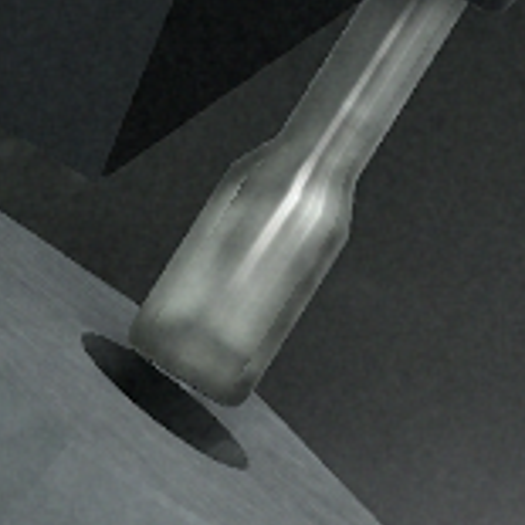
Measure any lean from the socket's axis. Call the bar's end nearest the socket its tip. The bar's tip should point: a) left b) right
a
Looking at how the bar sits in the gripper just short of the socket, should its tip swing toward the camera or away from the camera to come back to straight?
Its tip should swing 12° away from the camera.
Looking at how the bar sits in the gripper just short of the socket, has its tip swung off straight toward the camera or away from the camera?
Its tip has swung 12° toward the camera.
